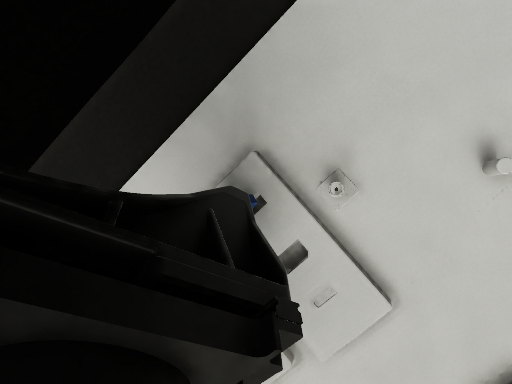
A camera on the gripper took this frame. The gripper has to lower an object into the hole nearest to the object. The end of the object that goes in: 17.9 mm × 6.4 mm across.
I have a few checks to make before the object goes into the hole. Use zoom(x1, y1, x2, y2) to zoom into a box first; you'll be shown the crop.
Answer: zoom(190, 170, 290, 270)
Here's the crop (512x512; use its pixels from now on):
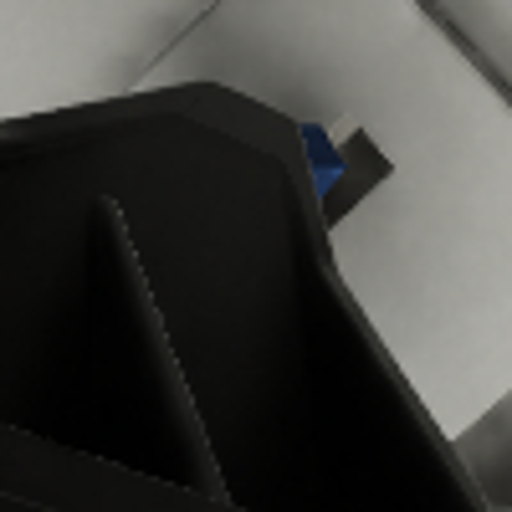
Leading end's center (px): (292, 197)
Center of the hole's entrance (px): (309, 199)
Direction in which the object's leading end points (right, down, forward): [0.70, 0.02, 0.71]
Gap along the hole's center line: 5.0 mm
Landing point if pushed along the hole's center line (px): (305, 195)
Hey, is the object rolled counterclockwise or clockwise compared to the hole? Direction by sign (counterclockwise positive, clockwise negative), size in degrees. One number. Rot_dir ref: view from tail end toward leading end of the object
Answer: 0
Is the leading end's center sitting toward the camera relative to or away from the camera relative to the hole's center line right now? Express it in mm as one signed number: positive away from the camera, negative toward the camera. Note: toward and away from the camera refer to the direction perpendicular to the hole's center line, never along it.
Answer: 0.3
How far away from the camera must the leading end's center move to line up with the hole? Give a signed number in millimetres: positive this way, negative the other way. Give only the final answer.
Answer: -0.3
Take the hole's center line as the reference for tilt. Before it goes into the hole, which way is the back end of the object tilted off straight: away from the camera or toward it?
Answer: The back end is tilted 28° away from the camera.
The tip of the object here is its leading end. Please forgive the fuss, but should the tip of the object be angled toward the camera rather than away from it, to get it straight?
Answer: No
